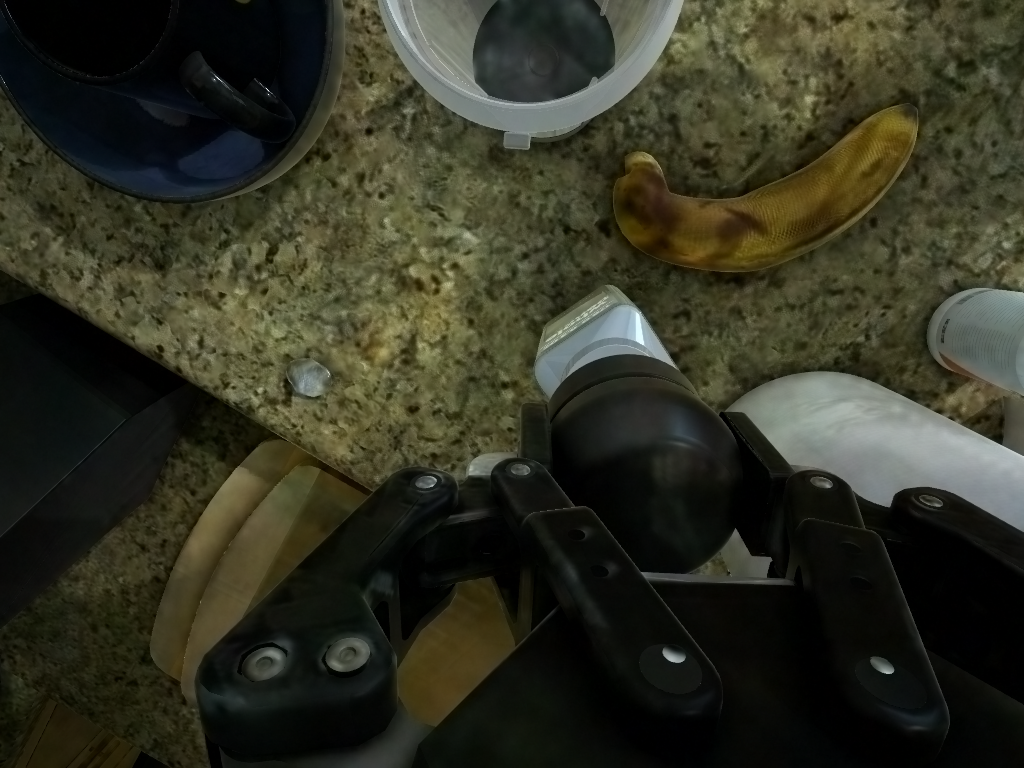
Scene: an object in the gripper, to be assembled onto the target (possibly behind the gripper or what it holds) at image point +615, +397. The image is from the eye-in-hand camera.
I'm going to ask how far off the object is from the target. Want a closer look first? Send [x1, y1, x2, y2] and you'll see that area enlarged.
[520, 330, 850, 660]
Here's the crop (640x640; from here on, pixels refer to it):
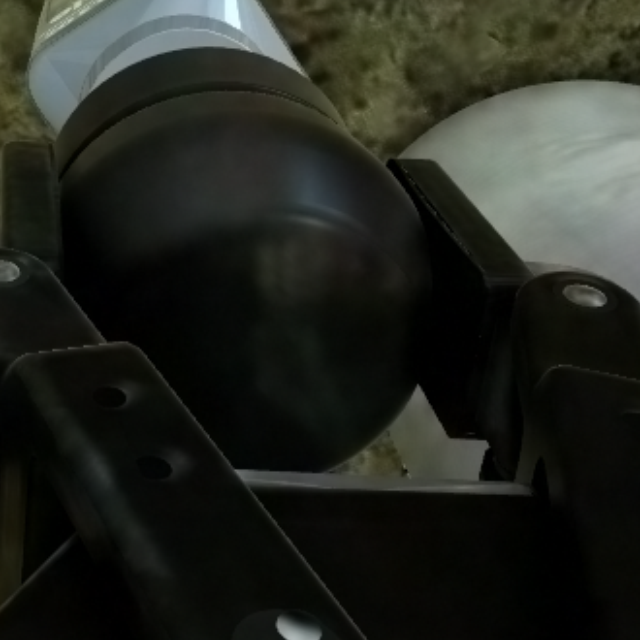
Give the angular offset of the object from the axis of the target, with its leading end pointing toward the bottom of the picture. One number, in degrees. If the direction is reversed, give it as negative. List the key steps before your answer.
Leading end at [198, 186]
30 mm back along its center line: [231, 304]
If it were straight, that would be at [218, 257]
The difference has a component of 48.7 px toward the bottom of the picture
At about 7.25 px/mm, that's 48.7 / 7.25 = 6.7 mm
Its rear end leans asin(6.7 / 30) = 13° that way, so its leading end points toward the top of the picture
=> -13
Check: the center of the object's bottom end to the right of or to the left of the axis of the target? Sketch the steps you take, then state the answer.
Leading end at [198, 186], target at [184, 131]
Gap along the axis ≈ 58.8 mm
Pushed straight on, it lands at [171, 98]
Its miss has a component of 13.8 px to the left
Scale that way ≈ 4.99 px/mm
Offset = 13.8 / 4.99 = 2.8 mm
=> left
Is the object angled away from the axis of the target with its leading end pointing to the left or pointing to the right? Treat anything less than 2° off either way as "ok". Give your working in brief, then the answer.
Leading end at [198, 186]
30 mm back along its center line: [231, 304]
If it were straight, that would be at [218, 257]
The difference has a component of 15.9 px to the right
At about 7.84 px/mm, that's 15.9 / 7.84 = 2.0 mm
Its rear end leans asin(2.0 / 30) = 4° that way, so its leading end points to the left
=> left
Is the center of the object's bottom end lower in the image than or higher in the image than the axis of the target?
higher
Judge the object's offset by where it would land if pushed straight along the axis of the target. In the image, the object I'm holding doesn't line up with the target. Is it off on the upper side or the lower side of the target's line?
upper
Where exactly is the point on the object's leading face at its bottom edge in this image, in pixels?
[186, 313]
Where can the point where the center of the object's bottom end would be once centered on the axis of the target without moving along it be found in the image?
[214, 229]
